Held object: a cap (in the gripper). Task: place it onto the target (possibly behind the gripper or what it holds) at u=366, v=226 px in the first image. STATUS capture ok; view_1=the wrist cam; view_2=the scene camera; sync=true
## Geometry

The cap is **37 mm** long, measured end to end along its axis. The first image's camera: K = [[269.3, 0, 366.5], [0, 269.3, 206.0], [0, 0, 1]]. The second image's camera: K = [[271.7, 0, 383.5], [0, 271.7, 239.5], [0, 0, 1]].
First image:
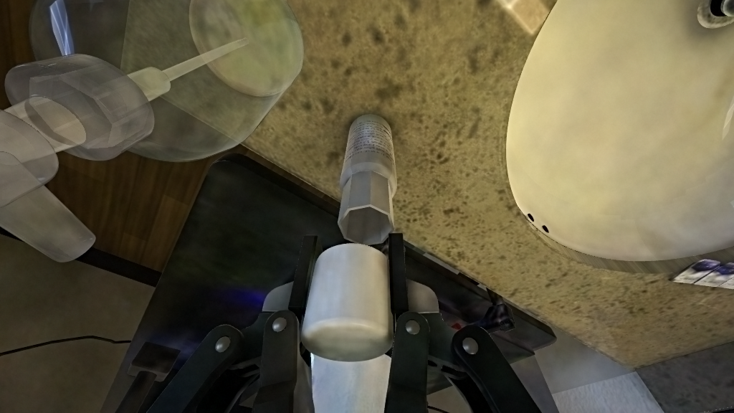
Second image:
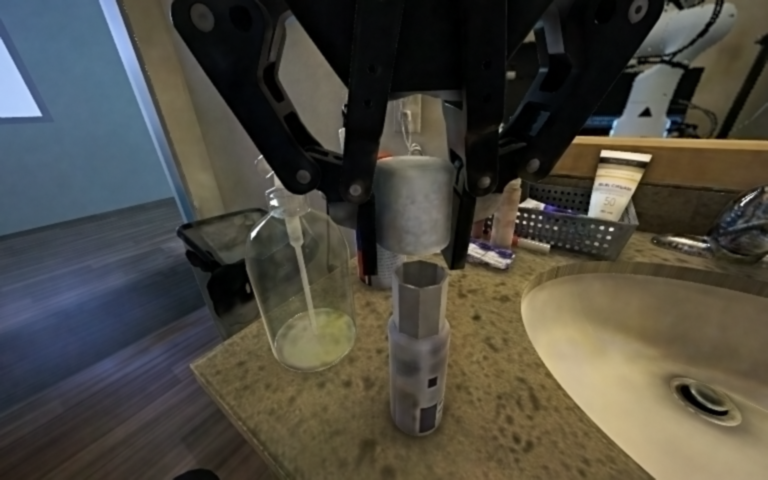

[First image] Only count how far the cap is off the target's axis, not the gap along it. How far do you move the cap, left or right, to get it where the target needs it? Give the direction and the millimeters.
4.9 mm right

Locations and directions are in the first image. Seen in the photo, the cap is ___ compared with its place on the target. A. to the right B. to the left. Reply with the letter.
B

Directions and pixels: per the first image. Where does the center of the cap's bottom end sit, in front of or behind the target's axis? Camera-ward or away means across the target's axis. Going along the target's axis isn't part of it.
Behind
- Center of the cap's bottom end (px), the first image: (353,265)
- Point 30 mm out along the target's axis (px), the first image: (364,273)
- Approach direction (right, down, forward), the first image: [0.03, -0.62, 0.78]
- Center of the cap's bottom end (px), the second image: (411,239)
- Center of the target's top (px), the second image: (420,272)
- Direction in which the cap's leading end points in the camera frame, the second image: [0.02, 0.89, 0.45]
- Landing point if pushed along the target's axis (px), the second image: (411,278)
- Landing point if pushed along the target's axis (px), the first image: (356,233)

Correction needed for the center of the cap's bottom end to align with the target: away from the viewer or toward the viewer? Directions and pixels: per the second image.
Away
